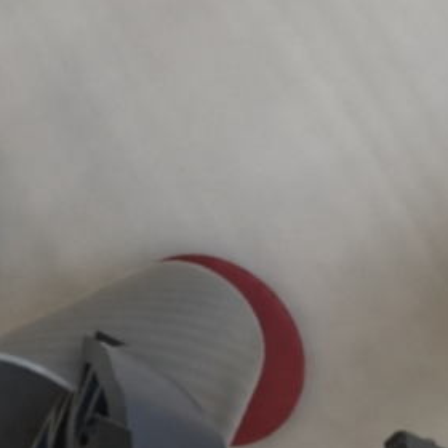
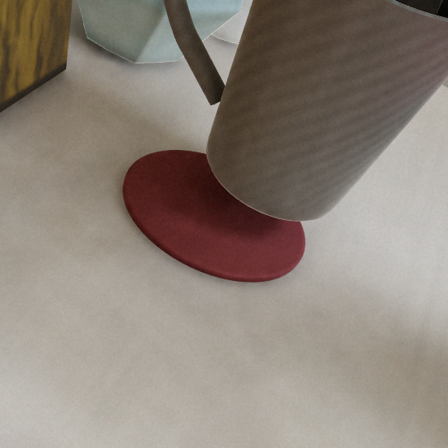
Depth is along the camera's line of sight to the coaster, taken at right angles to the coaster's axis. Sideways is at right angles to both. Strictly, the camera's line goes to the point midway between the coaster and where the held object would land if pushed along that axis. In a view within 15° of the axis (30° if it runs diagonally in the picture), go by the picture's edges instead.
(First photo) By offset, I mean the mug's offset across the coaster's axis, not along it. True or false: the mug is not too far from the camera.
True

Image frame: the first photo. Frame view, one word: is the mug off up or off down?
up

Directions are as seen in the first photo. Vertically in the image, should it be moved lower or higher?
Lower

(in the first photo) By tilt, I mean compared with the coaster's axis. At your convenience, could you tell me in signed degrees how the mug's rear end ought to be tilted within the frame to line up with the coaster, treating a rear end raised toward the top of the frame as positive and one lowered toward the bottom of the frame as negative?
+3°

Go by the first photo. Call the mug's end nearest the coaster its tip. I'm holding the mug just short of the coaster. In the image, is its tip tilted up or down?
Up

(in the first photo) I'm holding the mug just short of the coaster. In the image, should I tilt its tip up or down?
Down
